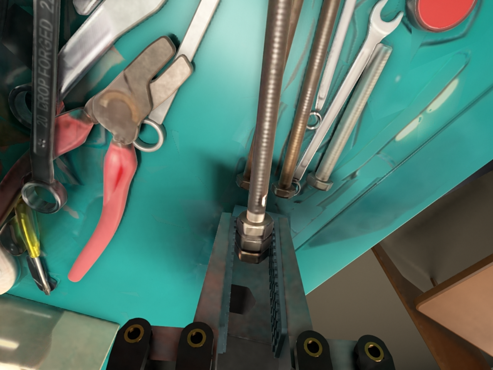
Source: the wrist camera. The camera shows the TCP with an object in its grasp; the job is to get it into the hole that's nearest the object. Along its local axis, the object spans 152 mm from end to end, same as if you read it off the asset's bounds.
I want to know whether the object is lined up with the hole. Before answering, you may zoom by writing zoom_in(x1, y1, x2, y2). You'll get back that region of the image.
zoom_in(60, 90, 340, 370)
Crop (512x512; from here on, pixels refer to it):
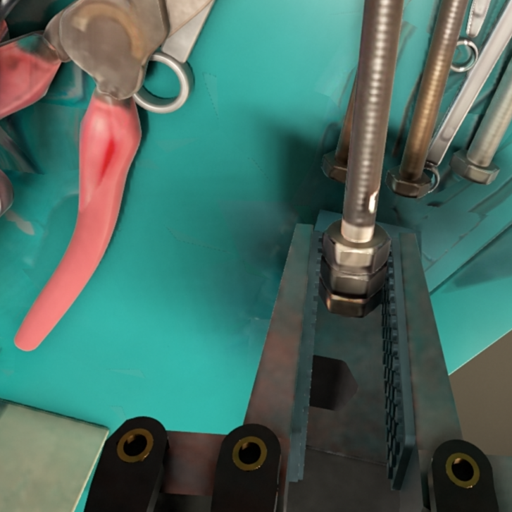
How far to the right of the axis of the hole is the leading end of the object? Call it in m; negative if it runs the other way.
+0.0014
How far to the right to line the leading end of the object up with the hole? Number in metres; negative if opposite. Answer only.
-0.0014
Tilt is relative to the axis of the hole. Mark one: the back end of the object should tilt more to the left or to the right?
right
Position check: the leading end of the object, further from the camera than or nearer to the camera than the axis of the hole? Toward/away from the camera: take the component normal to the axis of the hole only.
further
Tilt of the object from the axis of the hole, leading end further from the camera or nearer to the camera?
nearer
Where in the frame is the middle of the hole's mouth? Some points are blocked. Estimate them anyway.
(324, 381)
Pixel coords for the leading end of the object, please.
(349, 299)
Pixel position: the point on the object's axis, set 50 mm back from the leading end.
(367, 142)
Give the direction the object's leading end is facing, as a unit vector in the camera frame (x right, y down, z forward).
[-0.09, 0.89, 0.44]
